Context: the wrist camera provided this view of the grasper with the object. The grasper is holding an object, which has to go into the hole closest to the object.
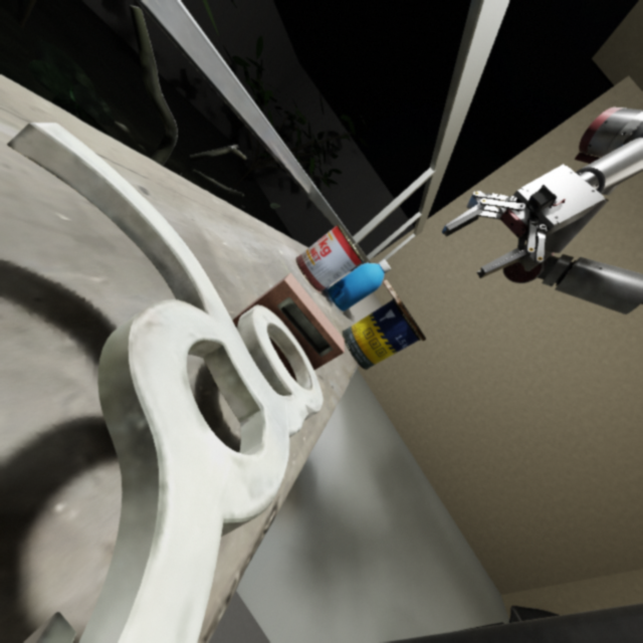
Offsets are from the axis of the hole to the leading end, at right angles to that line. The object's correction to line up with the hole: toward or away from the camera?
Toward
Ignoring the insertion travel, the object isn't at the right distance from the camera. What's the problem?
It's too far from the camera.
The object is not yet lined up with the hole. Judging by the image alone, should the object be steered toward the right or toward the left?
Toward the right
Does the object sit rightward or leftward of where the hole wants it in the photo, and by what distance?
Leftward, 5 mm
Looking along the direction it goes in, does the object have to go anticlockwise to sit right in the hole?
Yes
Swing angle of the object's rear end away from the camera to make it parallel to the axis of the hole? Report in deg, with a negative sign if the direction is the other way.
20
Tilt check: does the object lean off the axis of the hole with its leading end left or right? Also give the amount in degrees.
Right, 9°
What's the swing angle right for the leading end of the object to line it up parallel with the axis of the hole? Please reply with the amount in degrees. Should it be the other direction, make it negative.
-9
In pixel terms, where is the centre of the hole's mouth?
(306, 328)
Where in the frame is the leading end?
(294, 347)
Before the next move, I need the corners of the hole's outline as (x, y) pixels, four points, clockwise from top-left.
(280, 308), (291, 300), (330, 346), (319, 353)
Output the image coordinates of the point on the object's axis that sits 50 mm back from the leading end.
(280, 357)
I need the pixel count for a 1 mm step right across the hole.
1.0
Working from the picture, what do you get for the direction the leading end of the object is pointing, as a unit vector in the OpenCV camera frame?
[0.11, -0.05, 0.99]
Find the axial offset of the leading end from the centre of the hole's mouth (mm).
9 mm
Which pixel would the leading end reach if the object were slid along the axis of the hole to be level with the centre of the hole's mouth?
(295, 343)
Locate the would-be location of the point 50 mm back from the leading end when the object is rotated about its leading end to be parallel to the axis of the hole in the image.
(283, 378)
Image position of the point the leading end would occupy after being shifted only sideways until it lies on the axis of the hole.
(304, 332)
